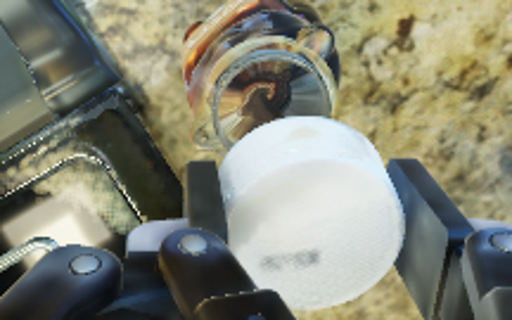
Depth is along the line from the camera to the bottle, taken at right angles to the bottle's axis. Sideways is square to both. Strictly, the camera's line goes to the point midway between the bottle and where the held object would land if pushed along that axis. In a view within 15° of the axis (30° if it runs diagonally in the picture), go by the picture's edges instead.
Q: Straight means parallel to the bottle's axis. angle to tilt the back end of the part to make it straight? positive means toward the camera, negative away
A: +11°
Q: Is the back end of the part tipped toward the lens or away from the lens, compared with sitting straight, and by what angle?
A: Away from the lens, 11°
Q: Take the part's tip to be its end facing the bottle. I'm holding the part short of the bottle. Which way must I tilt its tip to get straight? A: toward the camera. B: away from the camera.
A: B
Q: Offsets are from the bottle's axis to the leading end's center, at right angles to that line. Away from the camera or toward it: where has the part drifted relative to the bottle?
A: Away from it
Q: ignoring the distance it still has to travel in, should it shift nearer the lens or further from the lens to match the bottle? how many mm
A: nearer the lens, 9.8 mm
